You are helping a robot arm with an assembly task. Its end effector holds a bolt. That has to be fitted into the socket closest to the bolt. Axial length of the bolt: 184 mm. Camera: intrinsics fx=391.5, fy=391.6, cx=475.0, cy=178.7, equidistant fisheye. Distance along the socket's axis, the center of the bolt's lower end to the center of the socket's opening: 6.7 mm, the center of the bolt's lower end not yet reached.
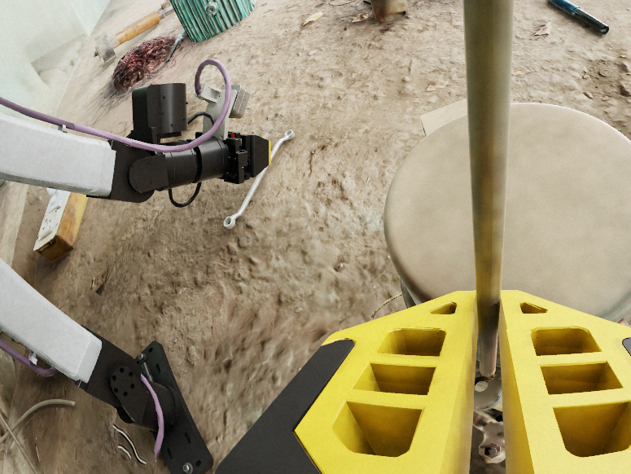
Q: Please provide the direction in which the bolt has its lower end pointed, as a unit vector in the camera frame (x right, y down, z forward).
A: [0.02, 0.70, 0.72]

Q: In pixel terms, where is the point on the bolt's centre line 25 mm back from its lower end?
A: (487, 354)

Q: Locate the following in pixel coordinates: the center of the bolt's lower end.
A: (487, 375)

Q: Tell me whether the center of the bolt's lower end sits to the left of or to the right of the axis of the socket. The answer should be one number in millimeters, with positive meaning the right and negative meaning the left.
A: 3.4

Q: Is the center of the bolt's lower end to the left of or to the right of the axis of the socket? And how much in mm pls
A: 3.4 mm right

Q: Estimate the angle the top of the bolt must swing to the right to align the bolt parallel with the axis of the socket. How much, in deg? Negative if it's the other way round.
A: -4

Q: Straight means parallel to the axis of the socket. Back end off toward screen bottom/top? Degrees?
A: Toward screen top, 5°

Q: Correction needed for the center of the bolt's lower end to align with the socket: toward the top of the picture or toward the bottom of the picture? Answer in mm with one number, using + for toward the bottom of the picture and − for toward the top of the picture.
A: 2.1

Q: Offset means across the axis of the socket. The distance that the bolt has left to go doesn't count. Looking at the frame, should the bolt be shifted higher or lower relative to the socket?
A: Lower

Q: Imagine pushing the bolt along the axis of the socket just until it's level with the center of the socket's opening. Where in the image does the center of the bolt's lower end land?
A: (488, 378)

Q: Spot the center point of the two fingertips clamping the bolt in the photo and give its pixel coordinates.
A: (488, 306)

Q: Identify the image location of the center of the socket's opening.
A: (480, 384)

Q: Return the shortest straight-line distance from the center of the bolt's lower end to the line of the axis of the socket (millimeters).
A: 4.0
